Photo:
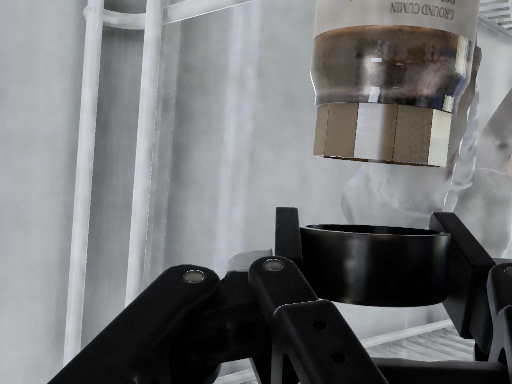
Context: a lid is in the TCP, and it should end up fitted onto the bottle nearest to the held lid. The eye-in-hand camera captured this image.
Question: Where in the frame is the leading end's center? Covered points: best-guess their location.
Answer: (372, 229)

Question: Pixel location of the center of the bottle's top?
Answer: (378, 162)

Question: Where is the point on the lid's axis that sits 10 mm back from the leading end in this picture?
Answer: (370, 262)

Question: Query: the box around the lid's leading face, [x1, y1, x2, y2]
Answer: [298, 223, 450, 235]

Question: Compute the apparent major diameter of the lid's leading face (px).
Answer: 152

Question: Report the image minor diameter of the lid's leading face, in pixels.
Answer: 9

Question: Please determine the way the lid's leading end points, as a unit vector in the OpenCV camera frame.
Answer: [0.04, -1.00, 0.00]

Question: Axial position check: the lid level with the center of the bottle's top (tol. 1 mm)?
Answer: No

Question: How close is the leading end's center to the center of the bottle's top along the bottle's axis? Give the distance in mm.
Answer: 20 mm

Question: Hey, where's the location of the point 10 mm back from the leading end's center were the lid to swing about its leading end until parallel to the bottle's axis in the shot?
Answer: (368, 262)

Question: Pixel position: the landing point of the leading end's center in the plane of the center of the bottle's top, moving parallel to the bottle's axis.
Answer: (378, 162)

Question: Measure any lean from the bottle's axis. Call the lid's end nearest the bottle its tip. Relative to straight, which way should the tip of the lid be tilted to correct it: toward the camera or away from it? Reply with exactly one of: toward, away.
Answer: toward

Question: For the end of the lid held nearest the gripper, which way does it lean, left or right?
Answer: right

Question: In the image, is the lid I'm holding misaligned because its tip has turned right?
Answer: No

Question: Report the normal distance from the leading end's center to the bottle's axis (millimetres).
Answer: 0
